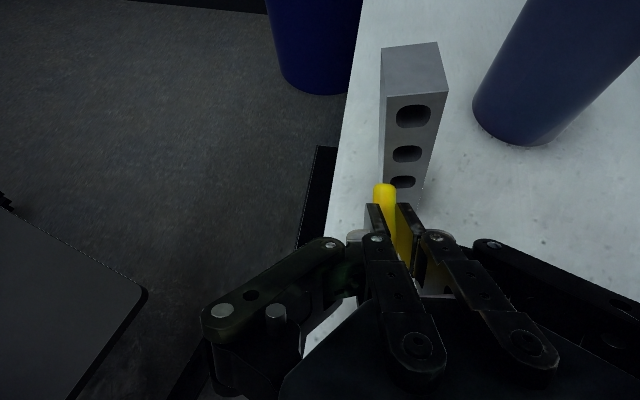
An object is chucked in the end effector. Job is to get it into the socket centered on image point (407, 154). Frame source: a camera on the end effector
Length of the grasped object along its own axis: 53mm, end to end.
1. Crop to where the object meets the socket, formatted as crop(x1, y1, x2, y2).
crop(310, 120, 430, 240)
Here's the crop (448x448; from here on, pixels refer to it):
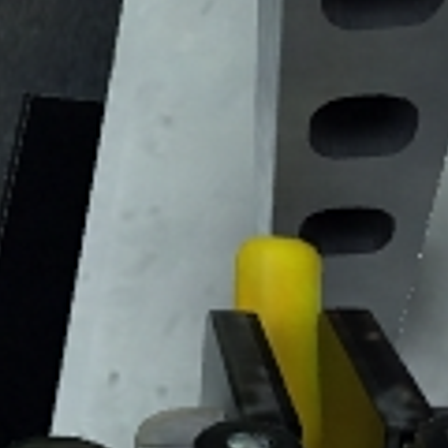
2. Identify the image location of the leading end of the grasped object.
[278, 243]
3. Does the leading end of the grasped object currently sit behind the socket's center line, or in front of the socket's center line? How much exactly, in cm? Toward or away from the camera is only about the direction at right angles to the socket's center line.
Behind, 1.74 cm
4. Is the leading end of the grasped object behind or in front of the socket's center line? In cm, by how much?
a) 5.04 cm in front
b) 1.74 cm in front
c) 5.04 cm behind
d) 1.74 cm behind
d
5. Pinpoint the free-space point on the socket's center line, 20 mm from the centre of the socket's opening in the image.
[380, 255]
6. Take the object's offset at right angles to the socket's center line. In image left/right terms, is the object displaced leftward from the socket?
Yes
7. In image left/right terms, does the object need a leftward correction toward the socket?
No
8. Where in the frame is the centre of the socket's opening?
[362, 129]
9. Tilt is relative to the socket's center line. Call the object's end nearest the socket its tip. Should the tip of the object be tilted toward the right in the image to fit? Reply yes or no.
no
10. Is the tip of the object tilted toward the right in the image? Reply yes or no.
yes
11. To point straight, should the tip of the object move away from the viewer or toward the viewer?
away
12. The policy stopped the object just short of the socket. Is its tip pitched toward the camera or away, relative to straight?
Its tip is pitched toward the camera.
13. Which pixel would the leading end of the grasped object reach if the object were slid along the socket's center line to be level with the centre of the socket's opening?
[275, 209]
